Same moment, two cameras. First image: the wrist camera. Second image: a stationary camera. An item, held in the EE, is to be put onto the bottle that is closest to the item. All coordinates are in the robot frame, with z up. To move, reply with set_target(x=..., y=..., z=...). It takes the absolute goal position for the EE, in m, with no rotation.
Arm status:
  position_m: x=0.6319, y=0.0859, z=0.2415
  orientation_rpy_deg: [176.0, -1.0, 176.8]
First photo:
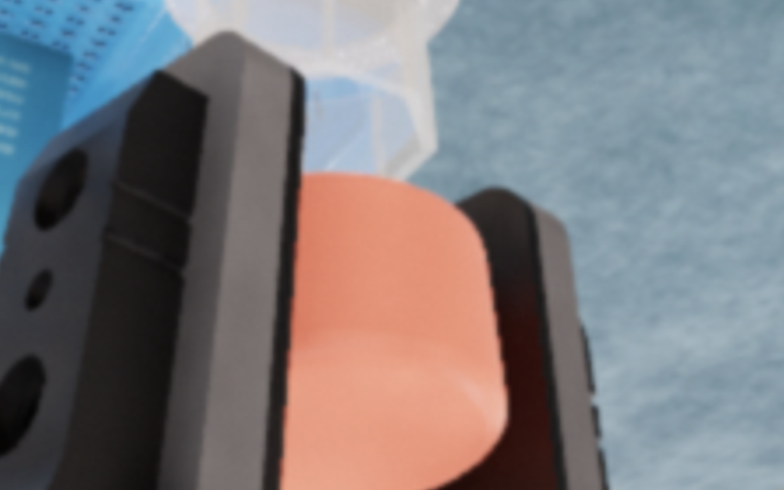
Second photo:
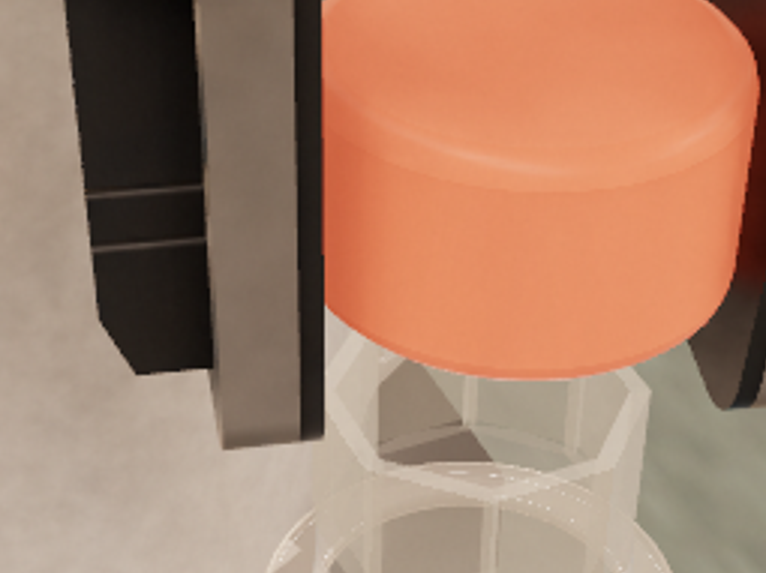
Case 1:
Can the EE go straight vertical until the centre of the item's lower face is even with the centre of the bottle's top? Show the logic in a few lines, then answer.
Now at x=0.6319, y=0.0859, z=0.2415
Move by x=0.0000, y=0.0000, z=-0.0117
x: 0.6319 + 0.0000 = 0.6319
y: 0.0859 + 0.0000 = 0.0859
z: 0.2415 - 0.0117 = 0.2298
Answer: set_target(x=0.6319, y=0.0859, z=0.2298)

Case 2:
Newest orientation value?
[176.0, -1.0, 176.8]
